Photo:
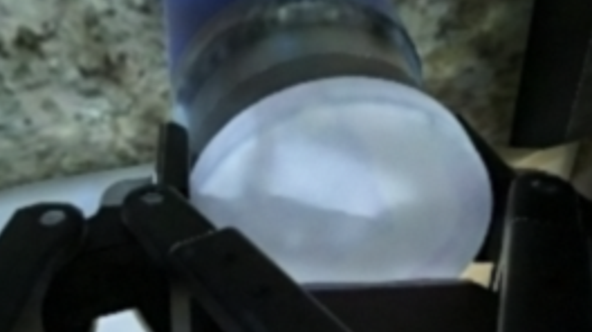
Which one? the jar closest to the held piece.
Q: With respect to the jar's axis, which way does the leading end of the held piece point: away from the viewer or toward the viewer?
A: away
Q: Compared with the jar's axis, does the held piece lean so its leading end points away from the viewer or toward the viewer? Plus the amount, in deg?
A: away, 10.1°
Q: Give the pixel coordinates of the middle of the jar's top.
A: (311,153)
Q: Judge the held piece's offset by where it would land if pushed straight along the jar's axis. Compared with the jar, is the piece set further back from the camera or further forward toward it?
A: Further back
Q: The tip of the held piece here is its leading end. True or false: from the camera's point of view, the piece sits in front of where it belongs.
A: False
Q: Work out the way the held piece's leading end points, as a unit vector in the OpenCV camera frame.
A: [-0.05, -0.56, 0.82]
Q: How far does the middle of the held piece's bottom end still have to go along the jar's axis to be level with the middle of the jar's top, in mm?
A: 14.8 mm
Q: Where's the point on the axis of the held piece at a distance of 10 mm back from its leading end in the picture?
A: (337,235)
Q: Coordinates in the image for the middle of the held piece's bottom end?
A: (328,206)
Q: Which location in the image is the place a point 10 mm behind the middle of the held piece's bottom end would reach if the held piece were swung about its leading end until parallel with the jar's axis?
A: (339,240)
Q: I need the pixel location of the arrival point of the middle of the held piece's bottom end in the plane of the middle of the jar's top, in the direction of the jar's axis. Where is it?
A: (314,161)
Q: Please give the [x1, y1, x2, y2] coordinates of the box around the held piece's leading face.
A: [183, 77, 474, 306]
